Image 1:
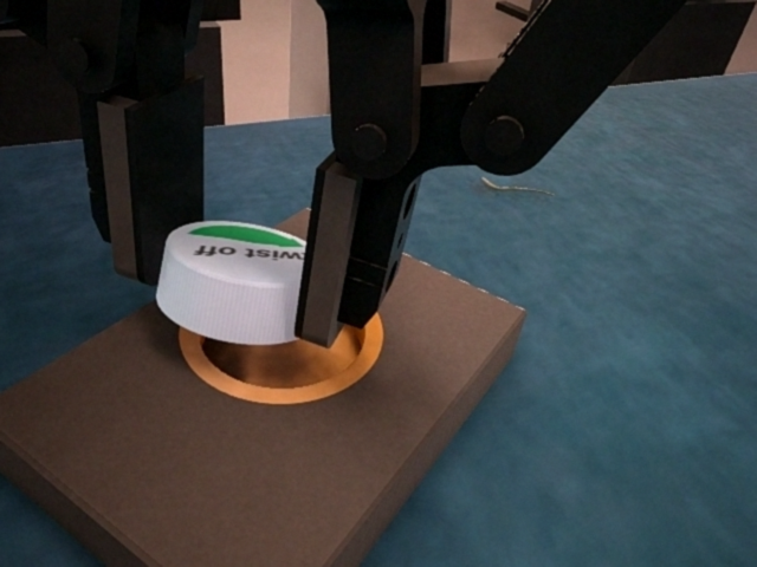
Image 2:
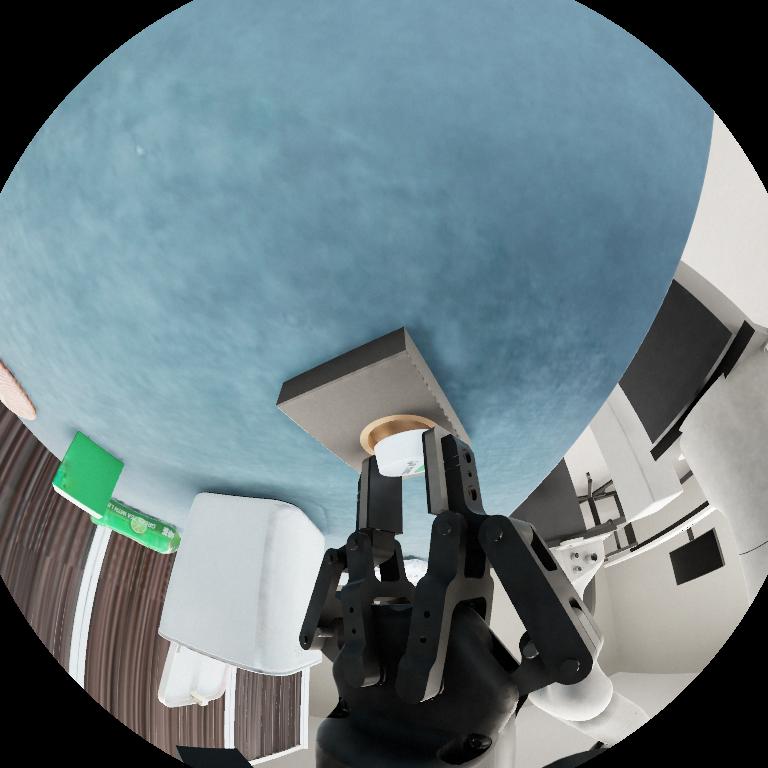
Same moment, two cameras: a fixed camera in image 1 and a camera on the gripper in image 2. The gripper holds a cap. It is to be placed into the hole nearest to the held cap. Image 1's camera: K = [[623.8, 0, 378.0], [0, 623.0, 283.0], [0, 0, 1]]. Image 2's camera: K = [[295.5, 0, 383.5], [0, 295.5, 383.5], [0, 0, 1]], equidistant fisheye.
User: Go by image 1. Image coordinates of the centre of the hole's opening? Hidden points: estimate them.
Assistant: [283, 326]
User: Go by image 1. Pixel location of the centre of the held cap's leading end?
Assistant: [240, 304]
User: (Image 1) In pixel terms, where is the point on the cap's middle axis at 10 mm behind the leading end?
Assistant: [248, 259]
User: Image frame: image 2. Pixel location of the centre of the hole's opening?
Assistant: [401, 440]
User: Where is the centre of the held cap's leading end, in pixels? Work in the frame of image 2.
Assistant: [408, 442]
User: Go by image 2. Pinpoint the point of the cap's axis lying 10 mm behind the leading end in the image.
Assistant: [412, 462]
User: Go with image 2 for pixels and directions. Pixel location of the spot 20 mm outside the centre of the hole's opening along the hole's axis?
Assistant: [403, 475]
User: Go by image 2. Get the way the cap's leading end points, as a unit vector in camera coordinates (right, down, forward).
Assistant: [-0.17, -0.85, 0.50]
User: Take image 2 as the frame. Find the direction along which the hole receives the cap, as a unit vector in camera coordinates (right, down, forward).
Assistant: [0.00, -0.71, 0.70]
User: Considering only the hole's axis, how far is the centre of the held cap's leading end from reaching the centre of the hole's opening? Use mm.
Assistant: 7.0 mm
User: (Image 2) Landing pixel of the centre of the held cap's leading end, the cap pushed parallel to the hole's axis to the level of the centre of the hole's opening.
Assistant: [407, 431]
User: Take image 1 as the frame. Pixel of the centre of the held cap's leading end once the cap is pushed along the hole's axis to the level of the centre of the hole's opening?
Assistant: [241, 329]
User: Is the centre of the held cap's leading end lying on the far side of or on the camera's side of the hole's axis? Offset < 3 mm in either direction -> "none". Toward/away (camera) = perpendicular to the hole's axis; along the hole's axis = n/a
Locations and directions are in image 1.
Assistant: none
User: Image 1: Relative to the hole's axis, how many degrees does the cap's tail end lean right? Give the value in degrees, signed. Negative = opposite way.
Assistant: 10
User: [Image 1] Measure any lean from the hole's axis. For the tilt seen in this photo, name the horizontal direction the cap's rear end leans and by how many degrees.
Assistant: Right, 10°
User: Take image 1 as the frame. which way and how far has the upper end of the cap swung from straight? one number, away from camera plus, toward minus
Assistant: +14°
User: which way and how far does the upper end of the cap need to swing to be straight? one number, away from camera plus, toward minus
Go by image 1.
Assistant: -14°
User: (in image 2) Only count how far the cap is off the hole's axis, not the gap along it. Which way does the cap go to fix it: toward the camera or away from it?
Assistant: Away from the camera, 8.4 mm.
